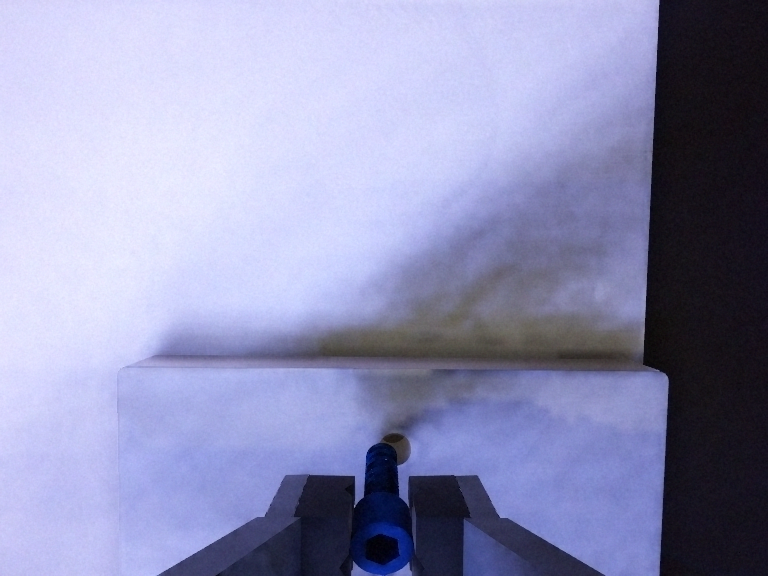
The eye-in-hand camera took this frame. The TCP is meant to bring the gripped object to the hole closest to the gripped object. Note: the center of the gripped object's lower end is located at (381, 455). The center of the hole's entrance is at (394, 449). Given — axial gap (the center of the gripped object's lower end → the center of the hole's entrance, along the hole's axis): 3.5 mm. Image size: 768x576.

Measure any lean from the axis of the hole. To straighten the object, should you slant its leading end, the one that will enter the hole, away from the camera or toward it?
away
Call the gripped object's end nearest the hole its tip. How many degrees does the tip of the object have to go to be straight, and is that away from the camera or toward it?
10°, away from the camera
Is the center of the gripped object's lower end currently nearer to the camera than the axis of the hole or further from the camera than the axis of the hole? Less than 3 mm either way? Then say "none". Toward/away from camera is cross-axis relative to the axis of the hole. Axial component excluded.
none
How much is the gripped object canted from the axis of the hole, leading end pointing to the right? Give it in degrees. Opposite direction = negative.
1
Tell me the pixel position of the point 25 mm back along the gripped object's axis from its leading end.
(381, 536)
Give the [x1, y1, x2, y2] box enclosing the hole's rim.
[378, 433, 410, 465]
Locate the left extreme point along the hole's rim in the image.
(378, 450)
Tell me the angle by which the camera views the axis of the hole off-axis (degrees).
26°
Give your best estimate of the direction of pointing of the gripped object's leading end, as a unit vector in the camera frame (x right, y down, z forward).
[-0.01, -0.22, 0.98]
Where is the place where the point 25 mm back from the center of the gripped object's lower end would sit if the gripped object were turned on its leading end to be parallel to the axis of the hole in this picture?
(382, 516)
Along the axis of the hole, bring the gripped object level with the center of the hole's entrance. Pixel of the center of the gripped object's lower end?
(381, 448)
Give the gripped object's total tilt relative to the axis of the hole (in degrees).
10°
